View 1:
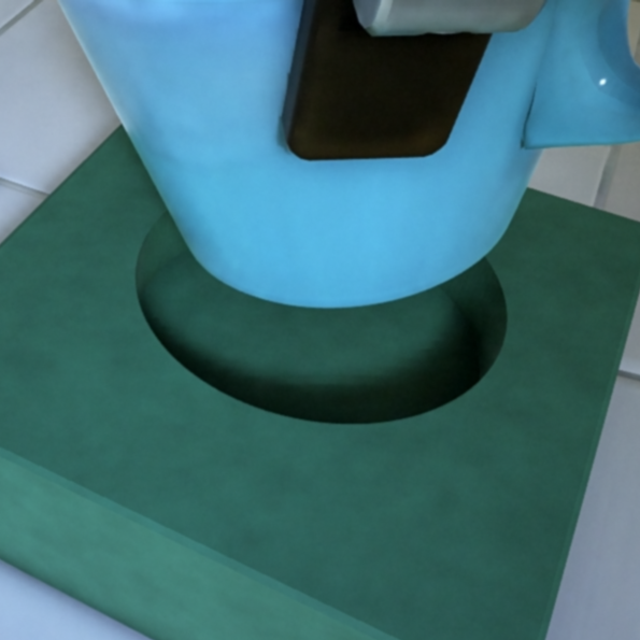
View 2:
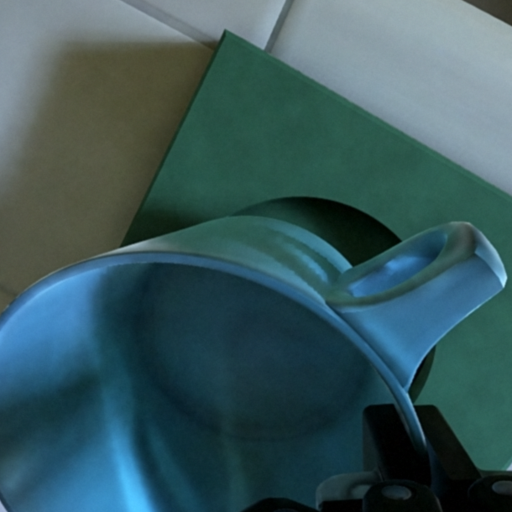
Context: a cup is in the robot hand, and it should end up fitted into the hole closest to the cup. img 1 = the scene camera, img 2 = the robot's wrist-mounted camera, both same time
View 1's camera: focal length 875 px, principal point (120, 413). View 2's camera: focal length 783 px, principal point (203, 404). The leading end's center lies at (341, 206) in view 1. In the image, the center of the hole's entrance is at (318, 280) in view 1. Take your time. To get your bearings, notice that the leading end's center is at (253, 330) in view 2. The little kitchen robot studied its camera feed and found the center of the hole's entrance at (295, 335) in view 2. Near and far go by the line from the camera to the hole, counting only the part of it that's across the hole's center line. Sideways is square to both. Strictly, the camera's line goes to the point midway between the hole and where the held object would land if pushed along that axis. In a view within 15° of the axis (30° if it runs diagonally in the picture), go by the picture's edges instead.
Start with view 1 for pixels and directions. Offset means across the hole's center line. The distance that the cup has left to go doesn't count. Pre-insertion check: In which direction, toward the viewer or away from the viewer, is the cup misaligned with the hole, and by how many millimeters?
Away from the viewer, 10.8 mm
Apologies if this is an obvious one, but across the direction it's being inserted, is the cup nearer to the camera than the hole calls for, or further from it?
further
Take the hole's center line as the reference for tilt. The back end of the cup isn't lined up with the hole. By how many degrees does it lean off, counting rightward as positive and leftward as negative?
-14°
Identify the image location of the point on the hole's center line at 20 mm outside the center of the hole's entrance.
(338, 202)
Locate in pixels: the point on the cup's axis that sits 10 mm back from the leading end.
(340, 164)
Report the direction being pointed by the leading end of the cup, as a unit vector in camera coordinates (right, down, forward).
[0.21, 0.67, 0.72]
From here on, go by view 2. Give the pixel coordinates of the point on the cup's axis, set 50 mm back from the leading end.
(204, 434)
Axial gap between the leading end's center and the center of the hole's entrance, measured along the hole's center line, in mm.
11.5 mm
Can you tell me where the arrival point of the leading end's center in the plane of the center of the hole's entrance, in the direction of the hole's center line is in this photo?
(260, 320)
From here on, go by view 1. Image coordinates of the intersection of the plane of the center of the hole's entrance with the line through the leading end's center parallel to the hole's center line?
(330, 249)
